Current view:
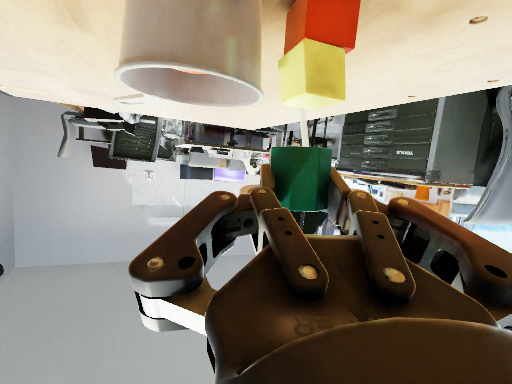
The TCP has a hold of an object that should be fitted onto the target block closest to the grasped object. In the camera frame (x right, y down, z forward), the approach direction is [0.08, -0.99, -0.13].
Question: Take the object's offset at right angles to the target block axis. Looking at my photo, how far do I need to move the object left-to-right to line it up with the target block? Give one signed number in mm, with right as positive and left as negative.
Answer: +4 mm
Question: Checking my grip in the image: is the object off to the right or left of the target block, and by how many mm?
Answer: Left, 4 mm
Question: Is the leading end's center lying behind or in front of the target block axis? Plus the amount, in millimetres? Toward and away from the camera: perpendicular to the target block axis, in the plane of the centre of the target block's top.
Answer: Can't tell exactly from this view: probably between 16 mm in front and 4 mm in front. I'd look again from closer, or from another side.
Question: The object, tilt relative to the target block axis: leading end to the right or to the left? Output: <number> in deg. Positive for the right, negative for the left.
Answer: -3
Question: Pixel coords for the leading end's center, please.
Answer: (299, 148)
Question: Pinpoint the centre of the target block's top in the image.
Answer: (311, 103)
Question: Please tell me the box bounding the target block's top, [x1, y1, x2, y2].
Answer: [280, 93, 346, 110]
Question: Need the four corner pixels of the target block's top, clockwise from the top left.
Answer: (280, 104), (306, 93), (346, 101), (314, 110)
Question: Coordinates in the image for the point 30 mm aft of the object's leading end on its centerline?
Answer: (297, 195)
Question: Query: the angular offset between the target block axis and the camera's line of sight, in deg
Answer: 77 degrees
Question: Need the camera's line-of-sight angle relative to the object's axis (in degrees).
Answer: 86 degrees
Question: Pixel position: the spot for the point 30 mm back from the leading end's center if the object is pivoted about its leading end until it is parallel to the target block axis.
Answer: (294, 194)
